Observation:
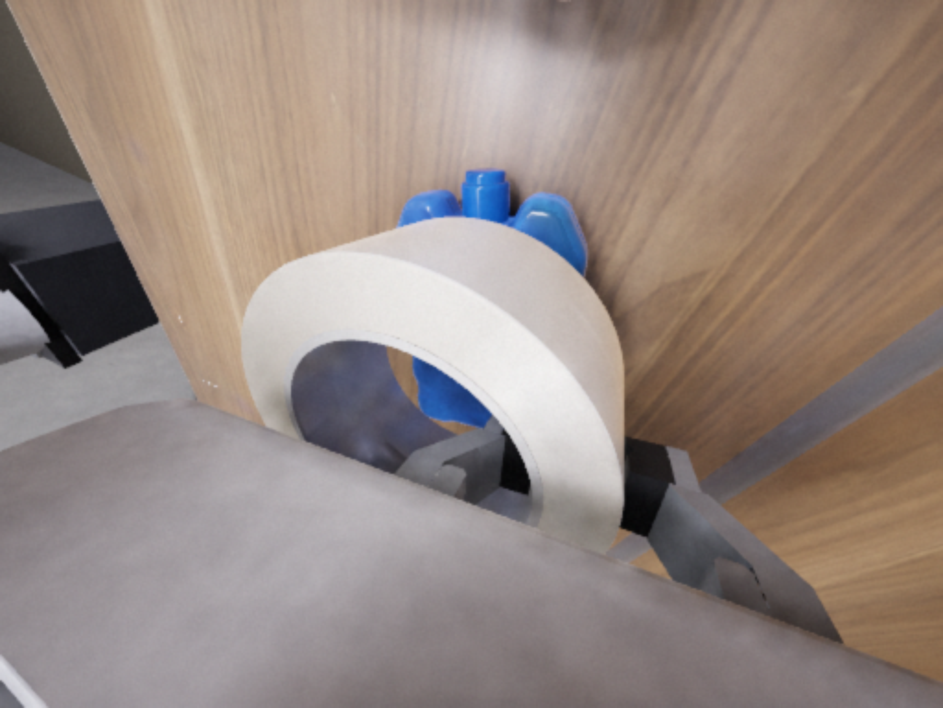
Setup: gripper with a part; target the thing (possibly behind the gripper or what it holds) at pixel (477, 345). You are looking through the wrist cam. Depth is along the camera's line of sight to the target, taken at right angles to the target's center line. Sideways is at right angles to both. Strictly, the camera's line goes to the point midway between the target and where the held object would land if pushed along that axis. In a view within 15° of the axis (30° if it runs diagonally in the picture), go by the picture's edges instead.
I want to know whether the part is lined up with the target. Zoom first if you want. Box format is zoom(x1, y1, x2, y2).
zoom(200, 0, 760, 560)
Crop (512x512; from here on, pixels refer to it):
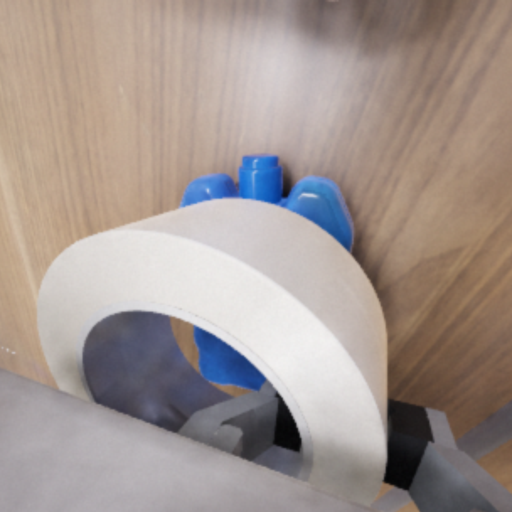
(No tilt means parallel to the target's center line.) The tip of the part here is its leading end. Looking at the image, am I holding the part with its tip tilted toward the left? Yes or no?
No
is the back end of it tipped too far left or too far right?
left
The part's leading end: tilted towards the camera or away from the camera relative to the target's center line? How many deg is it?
away, 3°
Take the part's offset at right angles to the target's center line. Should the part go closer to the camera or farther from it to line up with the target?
Farther
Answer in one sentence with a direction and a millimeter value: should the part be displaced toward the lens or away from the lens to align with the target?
It should be displaced 9 mm away from the lens.
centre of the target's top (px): (252, 315)
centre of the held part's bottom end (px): (242, 338)
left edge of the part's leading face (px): (137, 267)
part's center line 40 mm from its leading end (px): (196, 400)
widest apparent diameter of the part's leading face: 270 px
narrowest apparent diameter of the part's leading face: 211 px
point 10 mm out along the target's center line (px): (246, 325)
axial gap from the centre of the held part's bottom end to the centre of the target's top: 29 mm
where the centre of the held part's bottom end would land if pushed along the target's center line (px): (262, 305)
